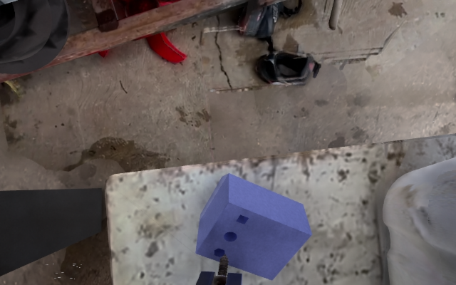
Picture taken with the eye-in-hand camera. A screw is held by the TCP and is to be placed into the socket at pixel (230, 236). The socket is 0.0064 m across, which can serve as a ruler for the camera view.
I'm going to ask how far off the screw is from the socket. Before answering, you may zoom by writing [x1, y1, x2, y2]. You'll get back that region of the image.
[180, 185, 280, 285]
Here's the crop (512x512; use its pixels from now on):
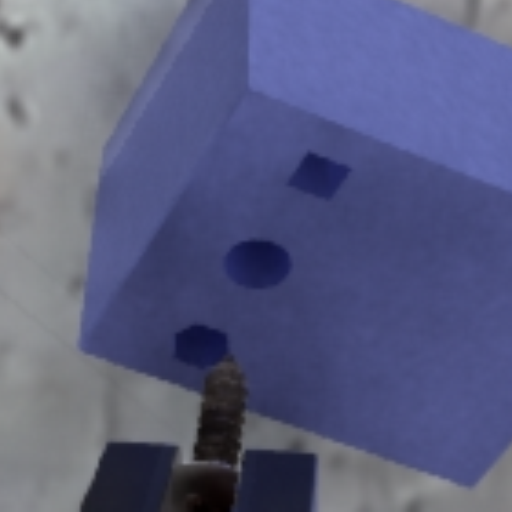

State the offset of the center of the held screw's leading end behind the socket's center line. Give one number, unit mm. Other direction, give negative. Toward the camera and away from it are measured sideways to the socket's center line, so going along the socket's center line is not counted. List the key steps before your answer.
Leading end at [229, 357], socket at [257, 264]
Gap along the axis ≈ 3.1 mm
Pushed straight in, it lands at [229, 332]
Its miss has a component of 68.8 px away from the viewer
Scale that way ≈ 7.43 px/mm
Offset = 68.8 / 7.43 = 9.3 mm
=> 9.3

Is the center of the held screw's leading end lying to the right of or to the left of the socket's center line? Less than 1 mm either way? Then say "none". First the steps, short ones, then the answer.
Leading end at [229, 357], socket at [257, 264]
Gap along the axis ≈ 3.1 mm
Pushed straight in, it lands at [229, 332]
Its miss has a component of 26.9 px to the left
Scale that way ≈ 10.34 px/mm
Offset = 26.9 / 10.34 = 2.6 mm
=> left

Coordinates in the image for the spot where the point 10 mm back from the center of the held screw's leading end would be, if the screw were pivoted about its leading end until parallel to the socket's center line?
[227, 445]

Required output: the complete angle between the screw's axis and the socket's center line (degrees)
8
